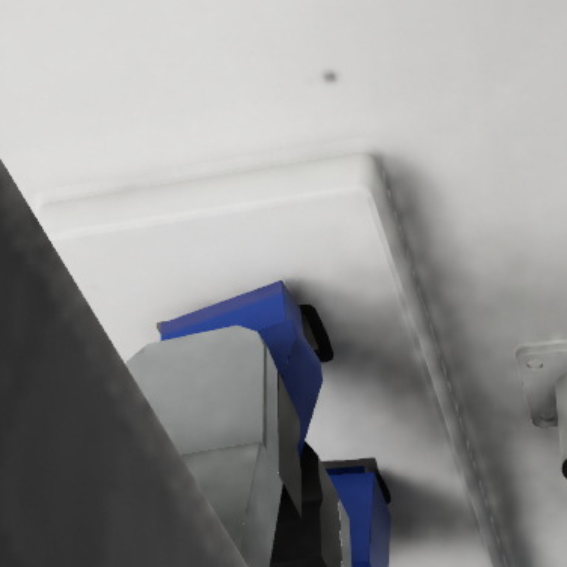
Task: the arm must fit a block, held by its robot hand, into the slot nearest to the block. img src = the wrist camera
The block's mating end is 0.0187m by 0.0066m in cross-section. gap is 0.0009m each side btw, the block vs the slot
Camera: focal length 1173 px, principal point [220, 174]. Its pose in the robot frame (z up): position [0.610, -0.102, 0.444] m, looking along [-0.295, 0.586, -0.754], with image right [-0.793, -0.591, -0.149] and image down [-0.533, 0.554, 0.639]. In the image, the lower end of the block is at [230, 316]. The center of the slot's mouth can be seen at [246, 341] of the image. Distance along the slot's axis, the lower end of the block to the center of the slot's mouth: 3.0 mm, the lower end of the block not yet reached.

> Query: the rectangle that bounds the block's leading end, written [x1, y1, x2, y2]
[160, 279, 300, 351]
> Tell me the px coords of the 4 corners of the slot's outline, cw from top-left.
[171, 329], [305, 313], [321, 353], [191, 367]
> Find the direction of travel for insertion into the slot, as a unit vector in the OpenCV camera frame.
[0.15, -0.64, 0.75]
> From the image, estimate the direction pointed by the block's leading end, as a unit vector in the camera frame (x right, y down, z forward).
[-0.04, -0.65, 0.76]
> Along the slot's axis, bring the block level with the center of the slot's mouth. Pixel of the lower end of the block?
[233, 300]
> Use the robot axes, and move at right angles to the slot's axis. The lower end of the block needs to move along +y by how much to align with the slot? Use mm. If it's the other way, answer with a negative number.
+5.5
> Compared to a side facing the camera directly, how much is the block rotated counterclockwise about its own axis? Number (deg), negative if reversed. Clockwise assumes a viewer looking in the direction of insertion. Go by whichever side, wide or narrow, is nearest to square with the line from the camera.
+23
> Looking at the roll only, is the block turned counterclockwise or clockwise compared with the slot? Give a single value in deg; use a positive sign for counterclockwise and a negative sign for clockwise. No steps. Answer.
+7
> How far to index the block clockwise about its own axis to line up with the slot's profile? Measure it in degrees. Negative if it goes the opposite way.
+7
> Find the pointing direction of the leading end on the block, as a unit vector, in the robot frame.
[0.15, 0.11, -0.98]
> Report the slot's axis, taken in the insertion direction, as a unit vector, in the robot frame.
[0.00, 0.00, -1.00]
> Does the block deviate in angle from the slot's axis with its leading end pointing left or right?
Left
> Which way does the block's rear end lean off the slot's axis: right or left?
Right
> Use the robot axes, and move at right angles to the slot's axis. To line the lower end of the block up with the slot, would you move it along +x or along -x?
-x
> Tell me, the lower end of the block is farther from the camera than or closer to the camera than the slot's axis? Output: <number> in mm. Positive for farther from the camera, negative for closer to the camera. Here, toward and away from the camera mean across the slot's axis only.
-8.0
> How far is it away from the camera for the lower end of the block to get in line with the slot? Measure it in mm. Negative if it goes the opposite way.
+8.0
